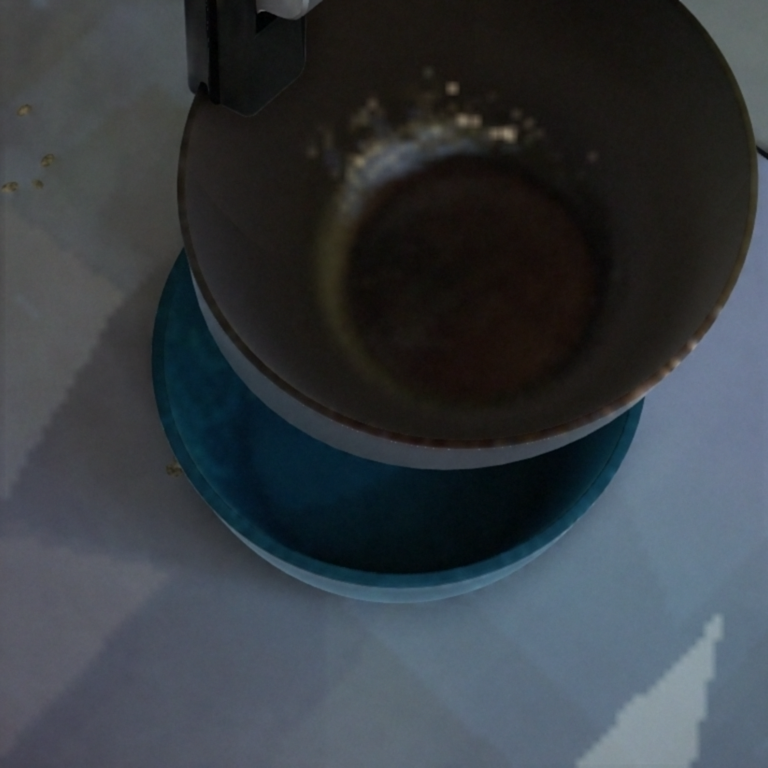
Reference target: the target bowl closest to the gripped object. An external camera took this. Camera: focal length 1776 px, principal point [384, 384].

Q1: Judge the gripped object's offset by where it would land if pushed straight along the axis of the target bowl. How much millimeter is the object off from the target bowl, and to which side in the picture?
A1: 15 mm to the right

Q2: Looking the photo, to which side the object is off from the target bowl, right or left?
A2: Right

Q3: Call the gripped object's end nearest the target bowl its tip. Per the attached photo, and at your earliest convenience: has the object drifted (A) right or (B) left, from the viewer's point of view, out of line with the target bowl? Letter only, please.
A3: A

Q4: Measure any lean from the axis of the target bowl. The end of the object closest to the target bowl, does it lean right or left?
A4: It leans right.

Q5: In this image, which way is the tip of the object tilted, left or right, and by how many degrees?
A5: Right, 3 degrees

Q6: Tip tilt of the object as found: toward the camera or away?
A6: As found, the tip is tilted 4° away from the camera.

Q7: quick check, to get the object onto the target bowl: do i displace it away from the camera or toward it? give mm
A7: toward the camera, 10 mm

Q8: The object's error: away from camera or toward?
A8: Away from the camera.
